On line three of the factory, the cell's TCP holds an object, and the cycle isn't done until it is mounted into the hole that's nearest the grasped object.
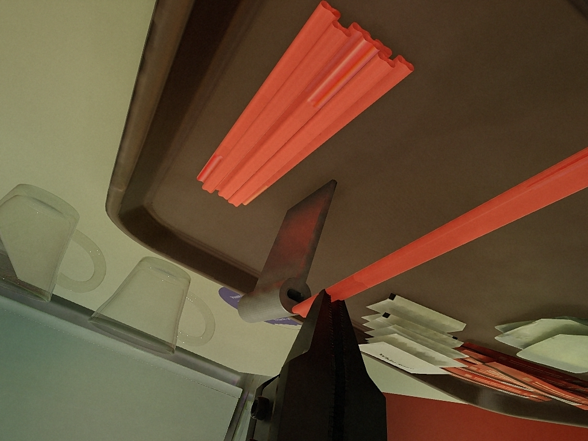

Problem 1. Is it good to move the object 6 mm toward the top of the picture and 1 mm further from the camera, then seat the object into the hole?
Not yet. Swing the object's rear end 7.2 degrees toward the bottom of the picture, pivoting on its leading end. Then make that move, and guide it straight in.
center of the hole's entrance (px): (295, 295)
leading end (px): (299, 311)
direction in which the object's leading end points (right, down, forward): [-0.42, 0.40, 0.82]
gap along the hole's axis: 2 mm
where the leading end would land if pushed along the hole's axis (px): (297, 312)
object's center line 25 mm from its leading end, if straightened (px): (335, 304)
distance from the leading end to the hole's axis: 6 mm
